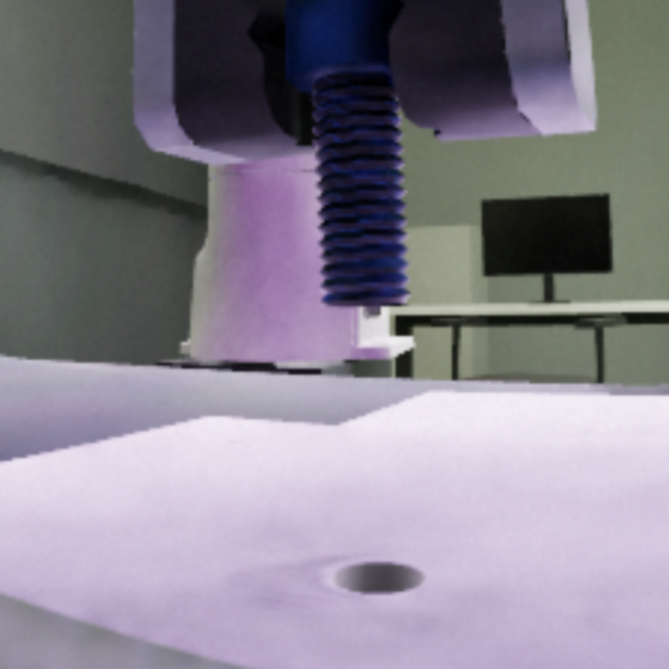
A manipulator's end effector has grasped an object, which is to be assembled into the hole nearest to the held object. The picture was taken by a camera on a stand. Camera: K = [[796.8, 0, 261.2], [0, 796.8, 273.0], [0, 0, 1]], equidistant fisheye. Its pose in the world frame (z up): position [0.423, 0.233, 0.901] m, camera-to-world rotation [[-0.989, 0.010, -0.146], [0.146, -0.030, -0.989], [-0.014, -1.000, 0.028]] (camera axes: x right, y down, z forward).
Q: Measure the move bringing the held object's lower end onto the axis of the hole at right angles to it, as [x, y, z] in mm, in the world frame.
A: [-2.4, -3.7, 0.0]

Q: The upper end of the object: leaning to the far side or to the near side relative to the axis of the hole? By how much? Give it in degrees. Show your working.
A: If it were straight, the object would be seen about 89° from end-on
It's seen about 88° from end-on
Its upper end leans 89 - 88 = 1° to the near side, so its lower end points to the far side
Answer: Near side, 1°

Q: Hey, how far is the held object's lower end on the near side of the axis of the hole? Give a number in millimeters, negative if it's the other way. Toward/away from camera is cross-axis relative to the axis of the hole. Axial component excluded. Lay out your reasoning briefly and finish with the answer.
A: Lower end at (365, 306), hole at (378, 576)
Gap along the axis ≈ 26.8 mm
Pushed straight in, it lands at (364, 591)
Its miss has a component of 15.3 px to the near side
Scale that way ≈ 3.62 px/mm
Offset = 15.3 / 3.62 = 4.2 mm
Answer: 4.2

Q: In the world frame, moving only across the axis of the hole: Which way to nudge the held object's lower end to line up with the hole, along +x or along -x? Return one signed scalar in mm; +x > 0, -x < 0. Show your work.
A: Move right ≈ 1.3 mm, along [-0.96, 0.28, 0.00]
Move to the far side ≈ 4.2 mm, along [-0.28, -0.96, 0.00]
x: 1.3 × -0.96 + 4.2 × -0.28 = -2.4 mm
Answer: -2.4

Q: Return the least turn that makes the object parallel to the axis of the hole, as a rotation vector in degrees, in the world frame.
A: [1, 0, 0]

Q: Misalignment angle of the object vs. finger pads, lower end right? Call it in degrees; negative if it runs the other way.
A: 0

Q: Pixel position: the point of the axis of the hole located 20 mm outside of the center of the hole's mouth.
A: (379, 376)

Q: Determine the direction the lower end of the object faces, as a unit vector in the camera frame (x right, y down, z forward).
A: [0.01, 1.00, -0.01]

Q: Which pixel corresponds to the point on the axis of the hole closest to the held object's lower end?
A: (379, 305)

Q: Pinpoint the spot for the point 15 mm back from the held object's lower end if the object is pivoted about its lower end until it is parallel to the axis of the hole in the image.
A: (361, 139)
